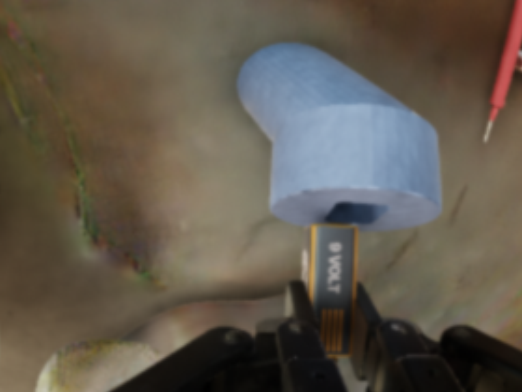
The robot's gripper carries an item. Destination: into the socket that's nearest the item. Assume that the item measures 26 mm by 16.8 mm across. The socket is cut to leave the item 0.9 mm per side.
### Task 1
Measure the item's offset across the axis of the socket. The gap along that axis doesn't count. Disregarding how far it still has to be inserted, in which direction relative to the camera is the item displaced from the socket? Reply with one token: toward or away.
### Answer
away

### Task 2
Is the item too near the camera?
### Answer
No

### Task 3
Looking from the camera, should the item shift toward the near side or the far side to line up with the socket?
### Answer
Near side

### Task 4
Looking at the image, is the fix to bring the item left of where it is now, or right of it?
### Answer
The fix is to bring it right.

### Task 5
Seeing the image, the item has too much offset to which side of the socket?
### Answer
The left

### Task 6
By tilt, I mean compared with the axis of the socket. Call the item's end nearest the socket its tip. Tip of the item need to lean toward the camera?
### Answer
No
